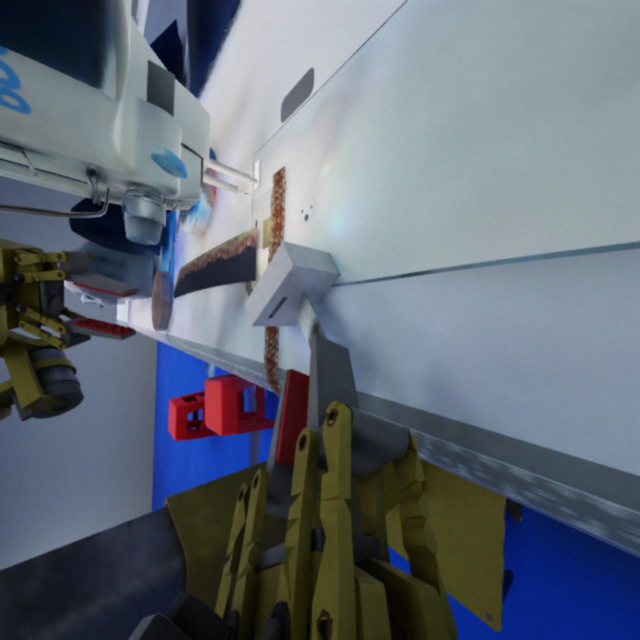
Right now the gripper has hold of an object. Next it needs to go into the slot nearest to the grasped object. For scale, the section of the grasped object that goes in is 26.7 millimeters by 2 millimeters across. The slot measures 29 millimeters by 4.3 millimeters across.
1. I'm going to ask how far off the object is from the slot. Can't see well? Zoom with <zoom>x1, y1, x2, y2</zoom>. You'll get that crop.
<zoom>260, 260, 360, 360</zoom>
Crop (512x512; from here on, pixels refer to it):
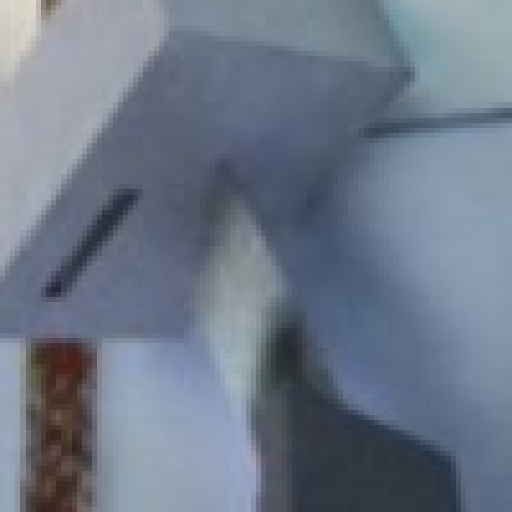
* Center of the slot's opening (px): [89, 246]
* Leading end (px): [203, 225]
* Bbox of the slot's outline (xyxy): [44, 189, 138, 298]
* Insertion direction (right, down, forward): [-0.35, -0.83, 0.44]
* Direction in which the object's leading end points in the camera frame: [-0.30, -0.71, 0.64]
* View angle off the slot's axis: 58°
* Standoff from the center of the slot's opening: 4.0 mm
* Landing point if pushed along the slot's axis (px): [195, 205]
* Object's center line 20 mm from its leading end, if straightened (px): [245, 333]
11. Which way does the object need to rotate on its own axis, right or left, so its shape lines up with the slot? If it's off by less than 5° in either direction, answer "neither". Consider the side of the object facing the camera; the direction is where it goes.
Right
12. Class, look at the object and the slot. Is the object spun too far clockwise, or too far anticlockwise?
anticlockwise
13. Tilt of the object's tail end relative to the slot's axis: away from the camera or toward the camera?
Toward
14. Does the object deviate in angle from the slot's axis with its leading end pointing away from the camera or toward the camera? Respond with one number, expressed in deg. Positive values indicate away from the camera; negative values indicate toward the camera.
14
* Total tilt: 14°
